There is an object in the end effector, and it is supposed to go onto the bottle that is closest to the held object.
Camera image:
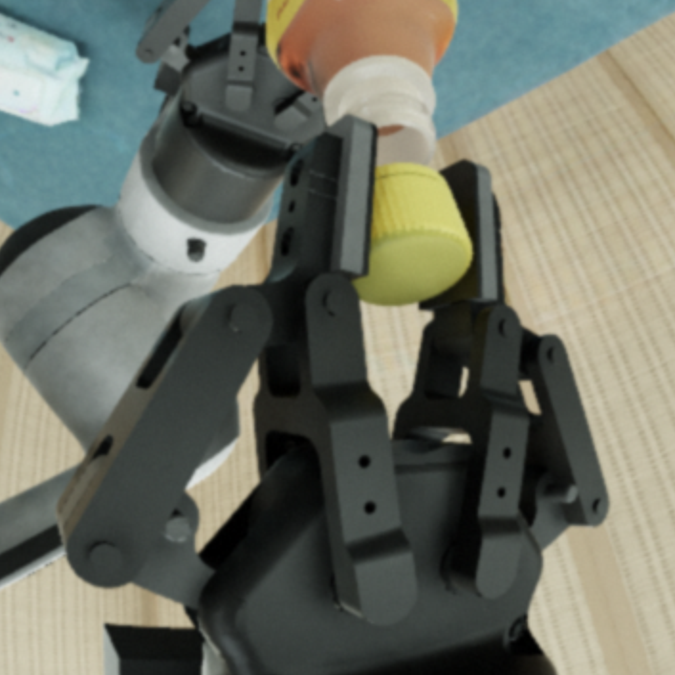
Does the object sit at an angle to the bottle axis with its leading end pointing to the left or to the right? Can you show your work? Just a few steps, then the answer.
Leading end at (390, 205)
20 mm back along its center line: (409, 268)
If it were straight, that would be at (404, 272)
The difference has a component of 5.5 px to the right
At about 4.38 px/mm, that's 5.5 / 4.38 = 1.3 mm
Its back end leans asin(1.3 / 20) = 4° that way, so its leading end points to the left
So: Left
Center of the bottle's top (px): (390, 153)
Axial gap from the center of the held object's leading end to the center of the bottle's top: 16.4 mm
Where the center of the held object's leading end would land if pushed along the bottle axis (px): (380, 159)
